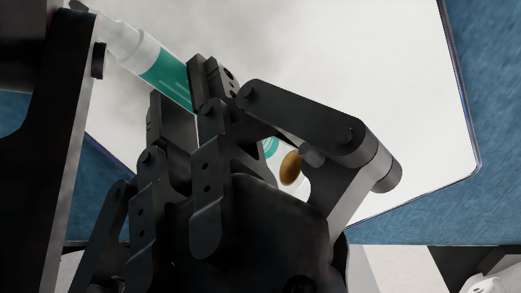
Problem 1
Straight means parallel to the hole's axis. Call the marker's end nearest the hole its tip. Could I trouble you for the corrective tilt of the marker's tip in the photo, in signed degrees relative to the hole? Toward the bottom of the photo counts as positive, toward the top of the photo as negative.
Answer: -10°
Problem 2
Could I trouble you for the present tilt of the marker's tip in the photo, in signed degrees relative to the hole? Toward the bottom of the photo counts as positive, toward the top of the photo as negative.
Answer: +10°
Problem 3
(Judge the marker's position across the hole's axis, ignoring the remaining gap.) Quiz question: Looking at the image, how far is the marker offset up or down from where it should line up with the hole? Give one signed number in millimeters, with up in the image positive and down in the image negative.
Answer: +5.1 mm
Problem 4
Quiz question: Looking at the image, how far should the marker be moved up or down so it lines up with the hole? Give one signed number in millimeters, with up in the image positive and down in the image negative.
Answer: -5.1 mm
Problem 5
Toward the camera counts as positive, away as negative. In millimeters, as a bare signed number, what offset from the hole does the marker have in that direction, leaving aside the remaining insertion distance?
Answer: -5.2
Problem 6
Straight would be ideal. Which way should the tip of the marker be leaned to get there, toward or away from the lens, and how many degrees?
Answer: Toward the lens, 17°
